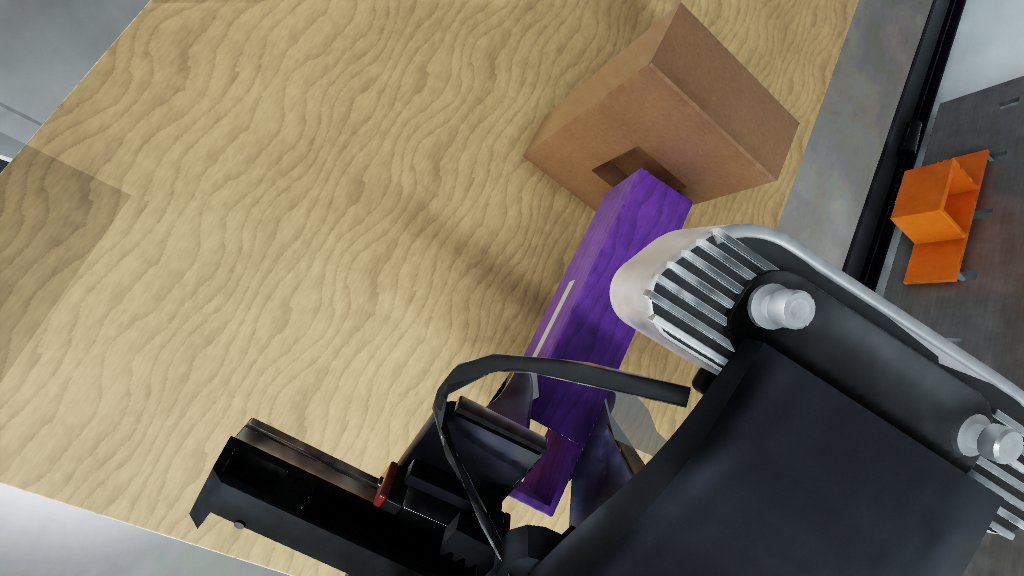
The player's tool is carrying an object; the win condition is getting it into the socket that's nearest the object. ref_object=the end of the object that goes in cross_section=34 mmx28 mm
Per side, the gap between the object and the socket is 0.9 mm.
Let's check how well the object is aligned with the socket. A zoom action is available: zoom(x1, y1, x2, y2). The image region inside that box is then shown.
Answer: zoom(390, 60, 780, 450)
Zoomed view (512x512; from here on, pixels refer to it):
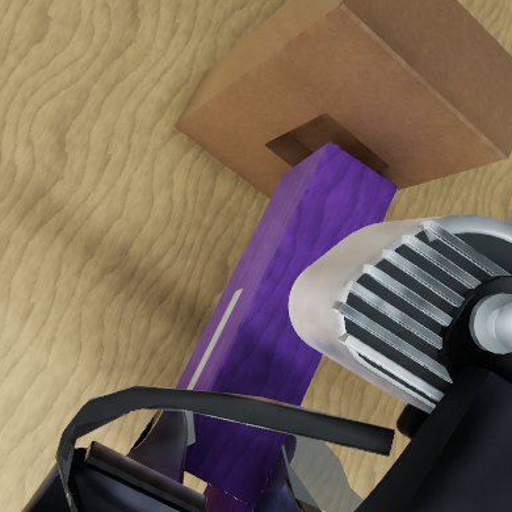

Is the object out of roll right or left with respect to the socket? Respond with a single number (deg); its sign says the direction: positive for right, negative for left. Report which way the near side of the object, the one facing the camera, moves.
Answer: -9
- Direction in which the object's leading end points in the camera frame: [0.46, -0.86, 0.24]

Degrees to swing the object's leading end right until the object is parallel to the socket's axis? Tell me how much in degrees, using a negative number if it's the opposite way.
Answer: 0

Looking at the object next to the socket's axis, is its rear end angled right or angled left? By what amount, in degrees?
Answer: 0 deg

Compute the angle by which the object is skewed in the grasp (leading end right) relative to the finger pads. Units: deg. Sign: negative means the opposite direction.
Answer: 0
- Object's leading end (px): [337, 179]
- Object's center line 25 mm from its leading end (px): [309, 239]
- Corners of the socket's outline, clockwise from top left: [263, 144], [326, 112], [390, 167], [321, 190]

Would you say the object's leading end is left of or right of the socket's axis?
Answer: Right

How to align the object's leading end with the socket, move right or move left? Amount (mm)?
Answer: 8 mm left

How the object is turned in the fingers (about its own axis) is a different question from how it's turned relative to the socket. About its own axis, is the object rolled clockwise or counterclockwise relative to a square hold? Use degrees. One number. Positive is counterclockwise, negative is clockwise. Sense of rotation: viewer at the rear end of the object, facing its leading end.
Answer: 0
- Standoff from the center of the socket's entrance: 5 mm
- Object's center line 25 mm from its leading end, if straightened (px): [309, 239]
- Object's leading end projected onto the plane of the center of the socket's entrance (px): [343, 167]
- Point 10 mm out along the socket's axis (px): [312, 178]
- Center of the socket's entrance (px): [323, 155]
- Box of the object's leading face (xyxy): [282, 139, 400, 213]
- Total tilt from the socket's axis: 1 deg
